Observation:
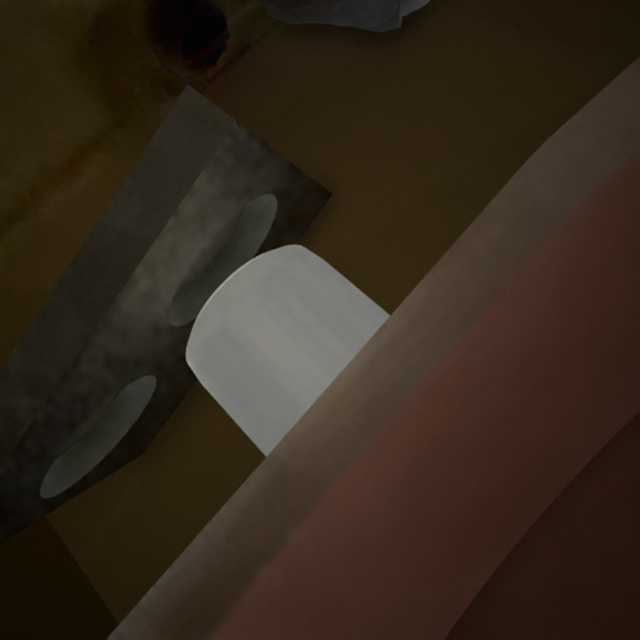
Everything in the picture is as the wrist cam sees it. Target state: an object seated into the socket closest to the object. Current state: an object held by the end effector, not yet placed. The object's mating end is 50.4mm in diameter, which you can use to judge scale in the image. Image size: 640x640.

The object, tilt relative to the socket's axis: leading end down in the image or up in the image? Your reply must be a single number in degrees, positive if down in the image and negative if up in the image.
-5
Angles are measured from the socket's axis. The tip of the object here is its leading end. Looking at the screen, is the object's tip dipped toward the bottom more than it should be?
No
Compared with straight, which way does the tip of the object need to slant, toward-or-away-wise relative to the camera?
Toward the camera
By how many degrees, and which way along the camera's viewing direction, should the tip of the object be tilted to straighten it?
12° toward the camera
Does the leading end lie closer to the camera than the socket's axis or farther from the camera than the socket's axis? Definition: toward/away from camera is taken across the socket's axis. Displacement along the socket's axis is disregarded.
Closer
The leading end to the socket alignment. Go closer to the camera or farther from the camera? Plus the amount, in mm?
Farther, 10 mm
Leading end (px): (244, 303)
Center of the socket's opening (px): (225, 261)
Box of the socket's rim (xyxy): [168, 194, 277, 326]
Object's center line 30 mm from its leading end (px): (314, 371)
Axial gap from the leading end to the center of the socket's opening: 15 mm
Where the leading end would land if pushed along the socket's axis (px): (205, 271)
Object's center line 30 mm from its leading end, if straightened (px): (323, 365)
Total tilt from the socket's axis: 13°
